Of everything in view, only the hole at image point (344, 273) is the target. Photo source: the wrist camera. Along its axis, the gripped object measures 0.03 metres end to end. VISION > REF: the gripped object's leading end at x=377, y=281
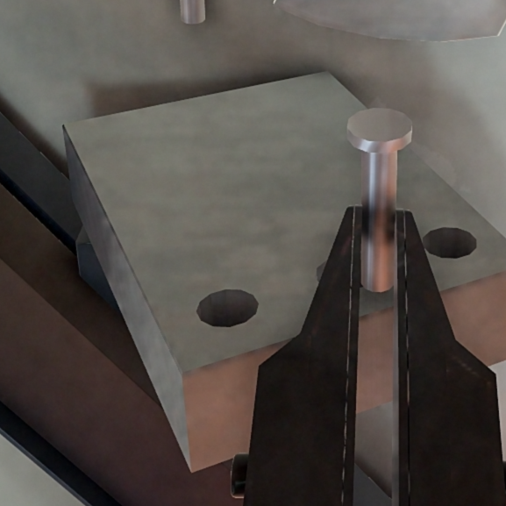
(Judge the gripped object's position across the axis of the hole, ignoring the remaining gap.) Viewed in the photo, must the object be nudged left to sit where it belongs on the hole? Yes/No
Yes

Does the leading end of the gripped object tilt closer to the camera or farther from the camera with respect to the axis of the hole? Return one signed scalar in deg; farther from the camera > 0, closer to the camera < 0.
+4

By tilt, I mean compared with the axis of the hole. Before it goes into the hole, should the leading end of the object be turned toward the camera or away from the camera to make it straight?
toward

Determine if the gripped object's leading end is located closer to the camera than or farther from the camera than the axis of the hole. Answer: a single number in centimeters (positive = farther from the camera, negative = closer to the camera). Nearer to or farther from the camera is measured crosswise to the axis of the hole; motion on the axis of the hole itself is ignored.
-0.57

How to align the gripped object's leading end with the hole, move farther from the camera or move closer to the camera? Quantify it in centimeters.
0.57 cm farther

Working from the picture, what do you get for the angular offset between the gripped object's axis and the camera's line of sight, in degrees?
50

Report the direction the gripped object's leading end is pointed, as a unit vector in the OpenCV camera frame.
[-0.03, 0.88, 0.47]

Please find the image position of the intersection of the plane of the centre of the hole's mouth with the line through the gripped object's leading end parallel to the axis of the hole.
x=377, y=293

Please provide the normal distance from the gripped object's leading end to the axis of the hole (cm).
0.80
